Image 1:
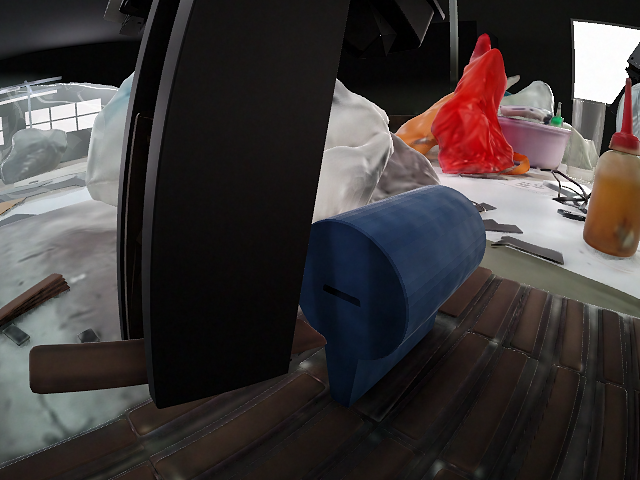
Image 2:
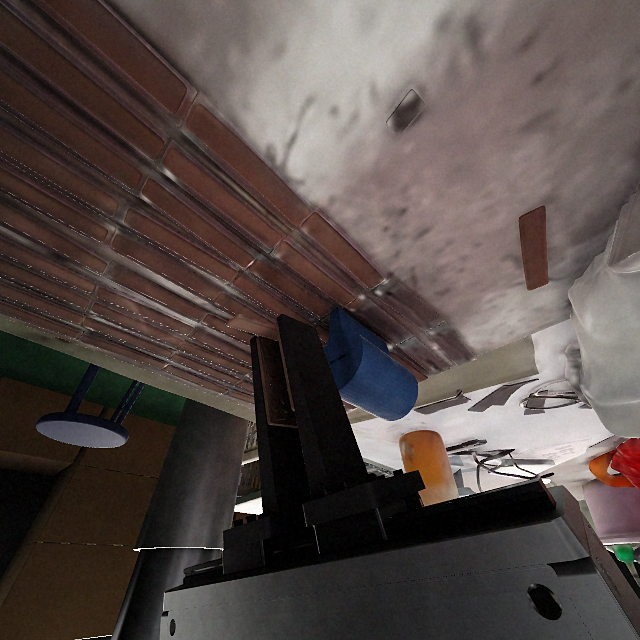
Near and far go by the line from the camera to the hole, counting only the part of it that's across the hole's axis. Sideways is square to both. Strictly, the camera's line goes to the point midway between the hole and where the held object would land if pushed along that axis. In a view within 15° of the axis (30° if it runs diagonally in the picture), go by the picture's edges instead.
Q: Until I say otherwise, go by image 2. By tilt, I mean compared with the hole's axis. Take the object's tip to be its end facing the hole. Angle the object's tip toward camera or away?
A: toward
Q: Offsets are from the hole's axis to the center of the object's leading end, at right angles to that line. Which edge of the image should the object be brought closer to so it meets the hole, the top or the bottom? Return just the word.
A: bottom
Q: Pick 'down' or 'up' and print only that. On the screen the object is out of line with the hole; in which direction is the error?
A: up
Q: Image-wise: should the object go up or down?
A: Down
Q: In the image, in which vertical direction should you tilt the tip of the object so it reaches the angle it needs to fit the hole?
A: Down
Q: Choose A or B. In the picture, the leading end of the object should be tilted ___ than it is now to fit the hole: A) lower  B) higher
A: A
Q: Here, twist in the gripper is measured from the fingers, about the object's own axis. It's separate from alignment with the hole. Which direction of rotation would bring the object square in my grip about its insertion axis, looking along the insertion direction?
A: Counterclockwise
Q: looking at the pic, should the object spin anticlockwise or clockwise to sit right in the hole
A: anticlockwise
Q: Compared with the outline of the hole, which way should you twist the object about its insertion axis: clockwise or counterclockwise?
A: Twist it counterclockwise.
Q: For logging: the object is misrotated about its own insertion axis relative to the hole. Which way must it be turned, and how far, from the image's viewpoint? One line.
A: counterclockwise 5.3 degrees
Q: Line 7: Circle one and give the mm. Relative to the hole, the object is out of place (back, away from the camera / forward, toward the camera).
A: Back, away from the camera, 4.2 mm
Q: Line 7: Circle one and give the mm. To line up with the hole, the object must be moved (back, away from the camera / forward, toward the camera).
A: Forward, toward the camera, 4.2 mm
